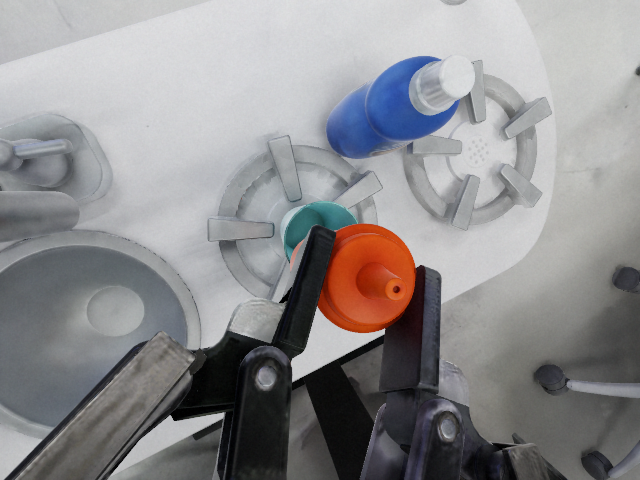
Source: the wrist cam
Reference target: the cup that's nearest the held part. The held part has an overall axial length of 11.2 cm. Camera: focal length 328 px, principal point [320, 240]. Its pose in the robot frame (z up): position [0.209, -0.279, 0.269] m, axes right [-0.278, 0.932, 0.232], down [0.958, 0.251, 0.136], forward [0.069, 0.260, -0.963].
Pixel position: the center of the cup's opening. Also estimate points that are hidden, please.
[324, 241]
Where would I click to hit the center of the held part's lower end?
[320, 264]
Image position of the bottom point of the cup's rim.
[324, 279]
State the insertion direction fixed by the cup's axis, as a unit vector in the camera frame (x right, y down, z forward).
[-0.23, -0.14, 0.96]
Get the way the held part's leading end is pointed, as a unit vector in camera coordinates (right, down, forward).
[-0.17, 0.02, 0.99]
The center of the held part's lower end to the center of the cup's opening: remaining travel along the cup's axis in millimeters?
9.0 mm
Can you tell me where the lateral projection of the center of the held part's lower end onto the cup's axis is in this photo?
[328, 243]
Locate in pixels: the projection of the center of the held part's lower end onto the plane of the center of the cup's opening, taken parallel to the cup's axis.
[316, 261]
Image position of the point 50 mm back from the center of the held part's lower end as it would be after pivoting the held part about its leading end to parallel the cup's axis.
[347, 289]
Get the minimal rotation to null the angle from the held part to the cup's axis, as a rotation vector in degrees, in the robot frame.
[-6, 8, 0]
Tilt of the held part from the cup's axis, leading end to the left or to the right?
Right
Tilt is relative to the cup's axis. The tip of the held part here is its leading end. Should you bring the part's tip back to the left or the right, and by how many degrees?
The left, 4°
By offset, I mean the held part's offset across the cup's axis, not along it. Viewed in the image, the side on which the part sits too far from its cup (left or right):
Left
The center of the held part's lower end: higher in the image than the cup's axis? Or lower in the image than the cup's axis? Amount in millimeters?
Lower, 12.1 mm
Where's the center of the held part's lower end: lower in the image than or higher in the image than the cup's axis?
Lower
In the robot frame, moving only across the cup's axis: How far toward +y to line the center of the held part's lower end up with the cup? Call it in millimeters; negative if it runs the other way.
1.0
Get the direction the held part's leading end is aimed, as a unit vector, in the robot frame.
[0.14, 0.11, -0.98]
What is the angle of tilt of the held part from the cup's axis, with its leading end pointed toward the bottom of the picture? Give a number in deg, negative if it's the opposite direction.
9
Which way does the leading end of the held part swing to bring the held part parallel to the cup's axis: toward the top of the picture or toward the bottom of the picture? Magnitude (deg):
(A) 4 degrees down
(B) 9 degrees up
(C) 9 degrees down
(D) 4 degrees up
B
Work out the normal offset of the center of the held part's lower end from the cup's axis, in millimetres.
12.9 mm
